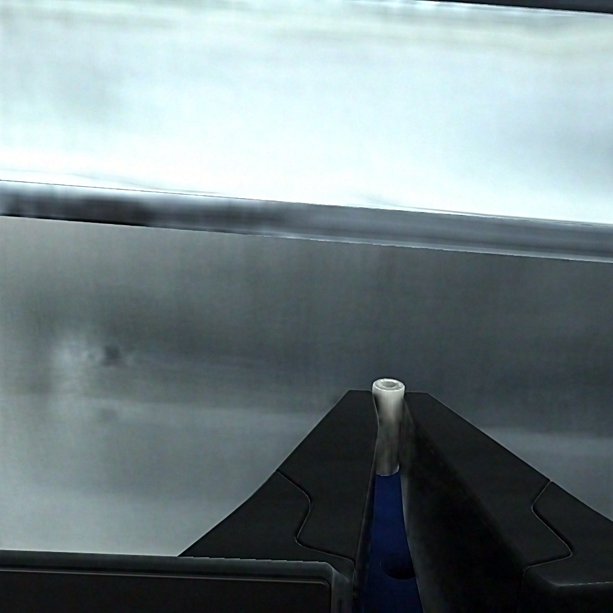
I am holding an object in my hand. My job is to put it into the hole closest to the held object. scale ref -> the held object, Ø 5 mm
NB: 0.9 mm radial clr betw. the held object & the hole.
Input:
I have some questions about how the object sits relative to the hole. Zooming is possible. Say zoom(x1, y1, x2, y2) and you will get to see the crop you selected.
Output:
zoom(240, 343, 510, 613)
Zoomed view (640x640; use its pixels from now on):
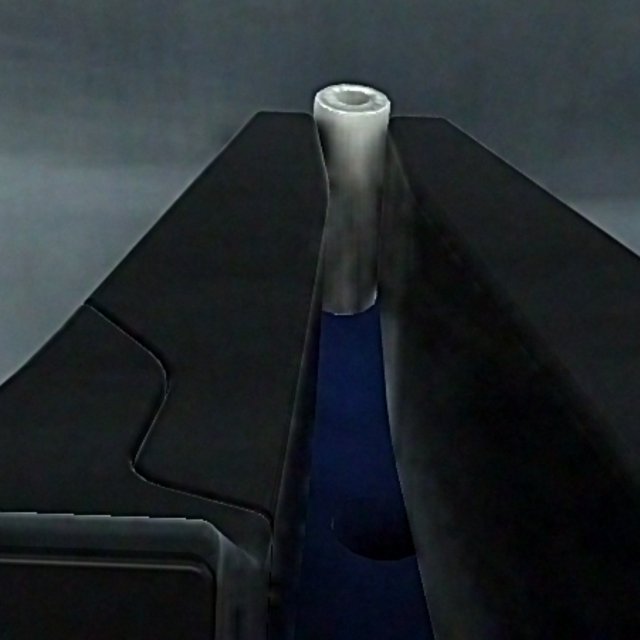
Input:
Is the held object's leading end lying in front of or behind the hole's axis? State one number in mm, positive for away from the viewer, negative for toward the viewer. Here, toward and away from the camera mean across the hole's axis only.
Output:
2
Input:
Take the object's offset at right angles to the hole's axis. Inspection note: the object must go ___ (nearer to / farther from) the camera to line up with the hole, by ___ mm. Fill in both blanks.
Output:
Nearer to, 2 mm
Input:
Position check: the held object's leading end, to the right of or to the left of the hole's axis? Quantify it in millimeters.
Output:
left, 4 mm
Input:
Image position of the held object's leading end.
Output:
(339, 296)
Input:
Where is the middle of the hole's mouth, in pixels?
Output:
(379, 527)
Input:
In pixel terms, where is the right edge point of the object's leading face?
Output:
(376, 300)
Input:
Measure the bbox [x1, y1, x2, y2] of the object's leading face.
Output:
[304, 278, 375, 316]
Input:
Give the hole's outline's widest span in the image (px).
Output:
98 px
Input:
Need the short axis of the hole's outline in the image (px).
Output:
63 px
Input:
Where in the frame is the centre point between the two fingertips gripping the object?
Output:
(330, 186)
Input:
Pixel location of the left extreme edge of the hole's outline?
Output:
(330, 521)
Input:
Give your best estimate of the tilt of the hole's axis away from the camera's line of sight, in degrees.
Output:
52°
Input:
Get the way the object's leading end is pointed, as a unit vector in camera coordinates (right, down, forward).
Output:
[-0.02, 0.95, 0.31]
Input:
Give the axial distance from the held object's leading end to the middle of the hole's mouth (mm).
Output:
17 mm
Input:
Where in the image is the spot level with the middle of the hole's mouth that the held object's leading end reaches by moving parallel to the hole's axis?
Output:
(328, 499)
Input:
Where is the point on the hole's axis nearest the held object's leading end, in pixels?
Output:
(394, 320)
